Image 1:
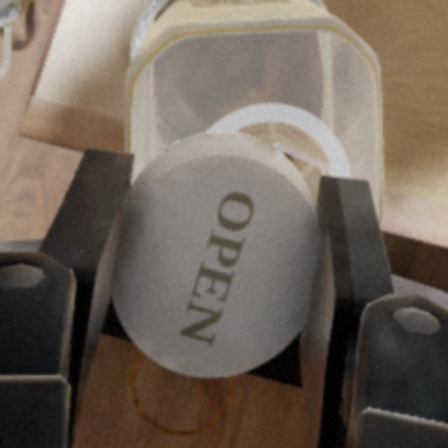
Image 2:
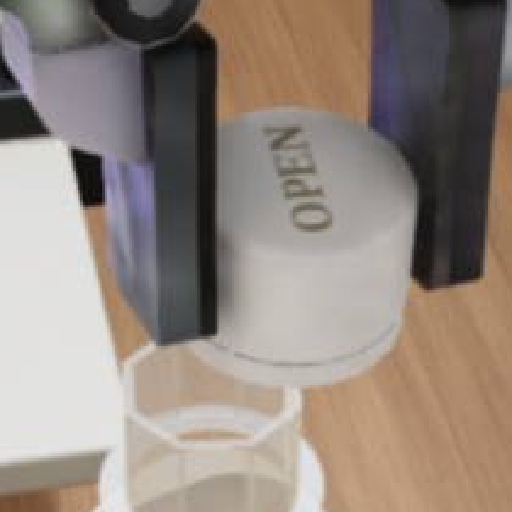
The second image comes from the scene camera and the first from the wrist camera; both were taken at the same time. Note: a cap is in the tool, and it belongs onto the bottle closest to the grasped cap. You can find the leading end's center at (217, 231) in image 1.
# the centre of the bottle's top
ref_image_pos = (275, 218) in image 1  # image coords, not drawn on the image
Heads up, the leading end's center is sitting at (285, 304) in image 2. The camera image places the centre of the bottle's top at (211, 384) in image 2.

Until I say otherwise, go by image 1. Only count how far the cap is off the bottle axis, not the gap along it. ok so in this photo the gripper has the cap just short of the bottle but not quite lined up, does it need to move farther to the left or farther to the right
farther to the right

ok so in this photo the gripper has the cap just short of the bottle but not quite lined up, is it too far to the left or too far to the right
too far to the left

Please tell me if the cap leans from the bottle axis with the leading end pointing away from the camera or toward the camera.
Away

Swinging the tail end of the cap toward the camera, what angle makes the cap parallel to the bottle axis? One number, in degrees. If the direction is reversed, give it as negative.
-3.6

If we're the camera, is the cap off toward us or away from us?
toward us

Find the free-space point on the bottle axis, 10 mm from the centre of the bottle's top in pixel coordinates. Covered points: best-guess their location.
(279, 236)

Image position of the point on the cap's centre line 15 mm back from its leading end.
(217, 256)

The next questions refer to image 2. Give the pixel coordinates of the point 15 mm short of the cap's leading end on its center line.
(294, 215)

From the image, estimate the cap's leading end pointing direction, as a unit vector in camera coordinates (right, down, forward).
[-0.06, 0.60, 0.79]

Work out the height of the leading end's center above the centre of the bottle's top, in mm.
11.5

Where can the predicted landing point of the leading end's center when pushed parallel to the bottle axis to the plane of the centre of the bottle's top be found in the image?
(282, 369)

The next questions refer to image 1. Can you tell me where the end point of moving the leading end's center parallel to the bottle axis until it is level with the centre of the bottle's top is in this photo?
(216, 210)
